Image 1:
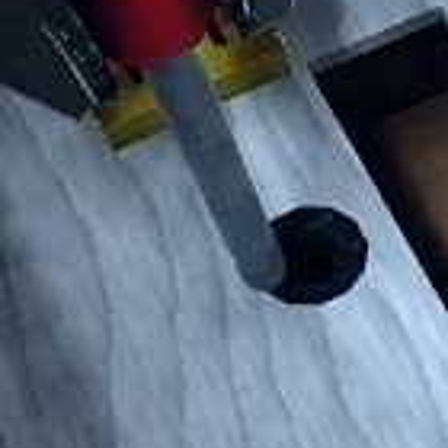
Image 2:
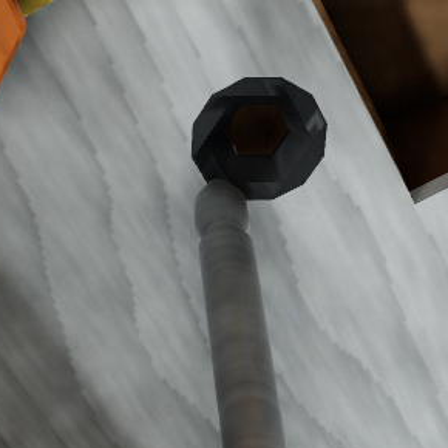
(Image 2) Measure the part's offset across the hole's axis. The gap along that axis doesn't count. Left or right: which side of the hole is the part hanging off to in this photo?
left

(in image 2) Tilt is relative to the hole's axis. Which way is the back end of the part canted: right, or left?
It's canted left.

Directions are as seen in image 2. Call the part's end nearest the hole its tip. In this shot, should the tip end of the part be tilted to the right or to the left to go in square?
It should be tilted to the left.

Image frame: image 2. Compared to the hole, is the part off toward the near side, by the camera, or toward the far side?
Toward the far side, 2 mm.

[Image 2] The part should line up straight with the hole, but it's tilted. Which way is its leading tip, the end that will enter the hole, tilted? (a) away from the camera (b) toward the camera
b

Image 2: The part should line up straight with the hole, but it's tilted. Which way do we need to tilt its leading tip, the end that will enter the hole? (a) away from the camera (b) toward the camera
a
